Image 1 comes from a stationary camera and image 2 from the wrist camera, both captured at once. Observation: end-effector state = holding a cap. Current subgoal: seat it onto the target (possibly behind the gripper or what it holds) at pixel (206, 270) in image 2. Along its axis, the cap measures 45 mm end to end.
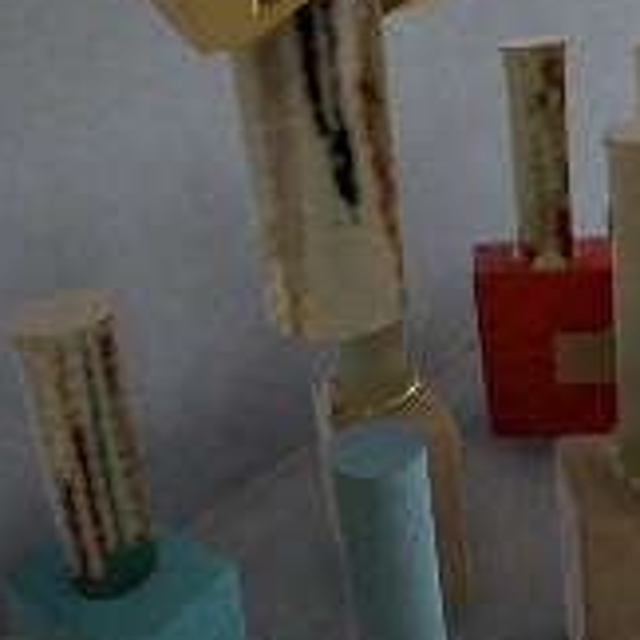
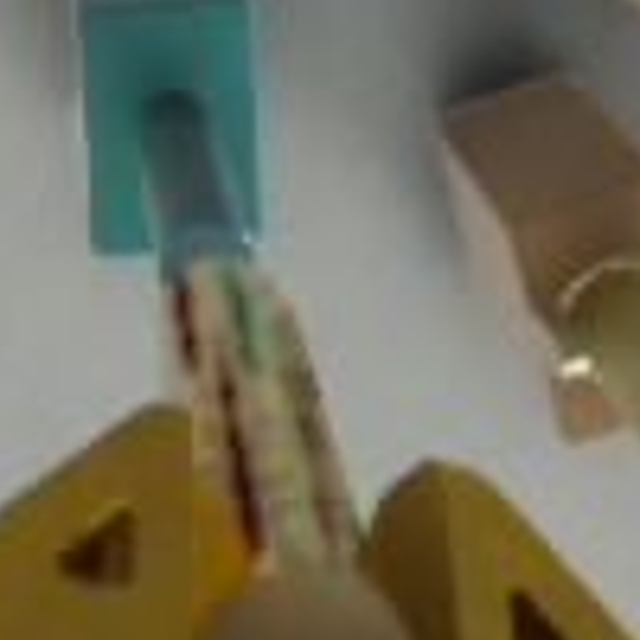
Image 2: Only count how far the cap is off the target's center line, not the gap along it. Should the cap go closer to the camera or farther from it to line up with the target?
Farther

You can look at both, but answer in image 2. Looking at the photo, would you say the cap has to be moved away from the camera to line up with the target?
Yes
